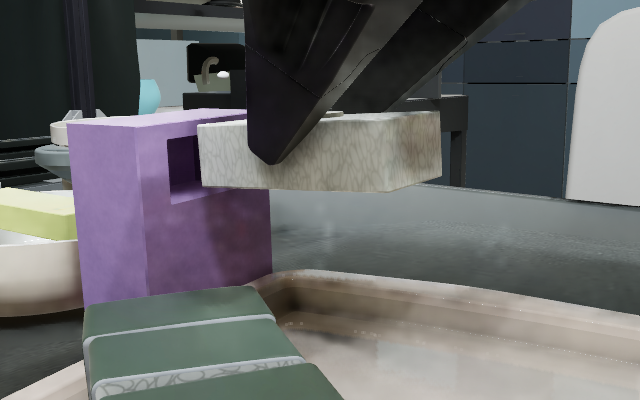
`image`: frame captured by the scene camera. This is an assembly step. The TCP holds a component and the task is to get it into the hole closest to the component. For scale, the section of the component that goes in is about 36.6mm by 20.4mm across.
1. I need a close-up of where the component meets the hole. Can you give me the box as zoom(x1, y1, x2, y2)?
zoom(160, 40, 520, 400)
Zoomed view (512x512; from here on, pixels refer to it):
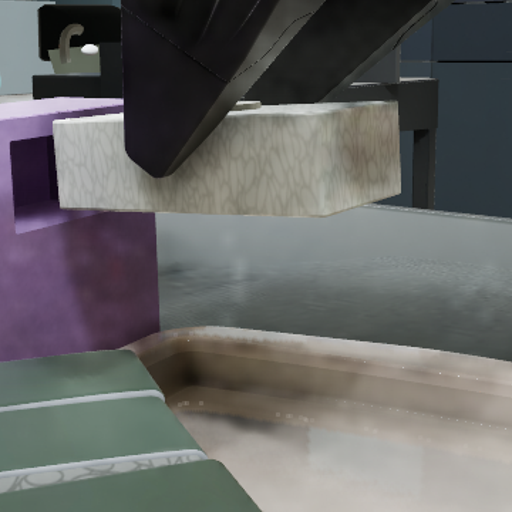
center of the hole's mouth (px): (70, 176)
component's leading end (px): (104, 157)
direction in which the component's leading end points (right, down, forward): [-0.82, -0.04, 0.57]
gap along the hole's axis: 3 mm
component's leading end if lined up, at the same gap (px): (79, 177)
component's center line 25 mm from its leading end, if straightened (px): (187, 163)
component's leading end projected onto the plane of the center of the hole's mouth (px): (95, 156)
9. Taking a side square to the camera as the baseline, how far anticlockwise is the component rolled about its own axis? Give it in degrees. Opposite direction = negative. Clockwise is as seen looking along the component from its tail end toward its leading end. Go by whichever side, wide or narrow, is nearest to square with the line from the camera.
6
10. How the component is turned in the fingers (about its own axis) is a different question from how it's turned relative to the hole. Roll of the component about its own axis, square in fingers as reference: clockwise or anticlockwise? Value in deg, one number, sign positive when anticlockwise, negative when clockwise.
-4
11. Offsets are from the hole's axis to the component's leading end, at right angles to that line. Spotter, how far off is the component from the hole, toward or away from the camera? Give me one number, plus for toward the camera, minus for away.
-9 mm
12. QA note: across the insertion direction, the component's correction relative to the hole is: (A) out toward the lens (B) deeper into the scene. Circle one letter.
A
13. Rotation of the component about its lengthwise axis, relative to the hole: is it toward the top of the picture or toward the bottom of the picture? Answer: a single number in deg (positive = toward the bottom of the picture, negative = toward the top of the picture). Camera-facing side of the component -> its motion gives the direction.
-1
